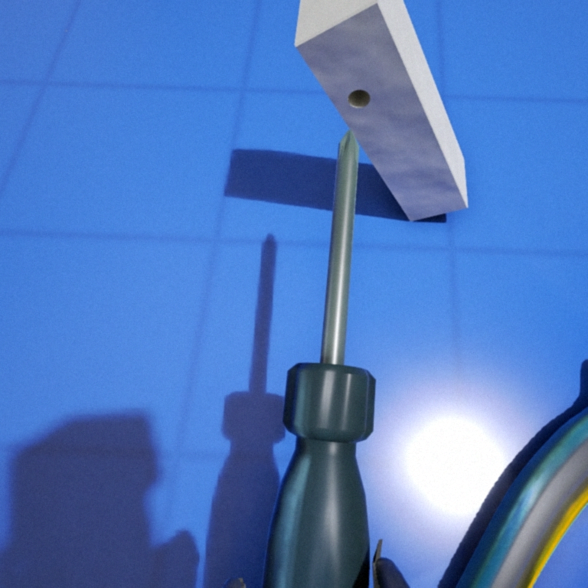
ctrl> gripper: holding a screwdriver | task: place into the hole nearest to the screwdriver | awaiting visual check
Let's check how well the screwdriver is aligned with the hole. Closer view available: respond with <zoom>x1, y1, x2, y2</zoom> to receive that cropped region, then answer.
<zoom>290, 40, 460, 210</zoom>
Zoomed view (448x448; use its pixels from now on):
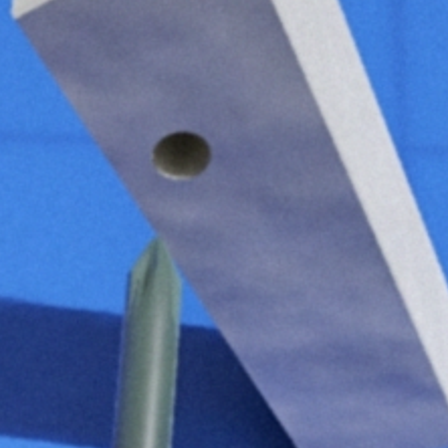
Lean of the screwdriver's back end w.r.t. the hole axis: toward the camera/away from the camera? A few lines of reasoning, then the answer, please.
If it were straight, the screwdriver would be seen about 45° from end-on
It's seen about 53° from end-on
Its back end leans 53 - 45 = 8° away from the camera, so its leading end points toward the camera
Final answer: Away
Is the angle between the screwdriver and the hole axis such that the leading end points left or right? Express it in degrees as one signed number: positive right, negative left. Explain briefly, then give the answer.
Leading end at (157, 240)
10 mm back along its center line: (151, 319)
If it were straight, that would be at (153, 311)
The difference has a component of 1.9 px left
At about 9.3 px/mm, that's 1.9 / 9.3 = 0.2 mm
Its back end leans asin(0.2 / 10) = 1° that way, so its leading end points right
Final answer: +1
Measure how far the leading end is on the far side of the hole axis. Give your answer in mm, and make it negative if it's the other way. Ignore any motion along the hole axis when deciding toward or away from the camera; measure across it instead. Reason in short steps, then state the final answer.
Leading end at (157, 240), hole at (181, 156)
Gap along the axis ≈ 15.9 mm
Pushed straight in, it lands at (163, 136)
Its miss has a component of 20.1 px toward the camera
Scale that way ≈ 7.06 px/mm
Offset = 20.1 / 7.06 = 2.8 mm
Final answer: -2.8
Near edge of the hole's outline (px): (183, 131)
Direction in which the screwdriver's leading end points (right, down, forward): [0.10, -0.96, 0.26]
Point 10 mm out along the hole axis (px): (178, 219)
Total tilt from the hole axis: 8°
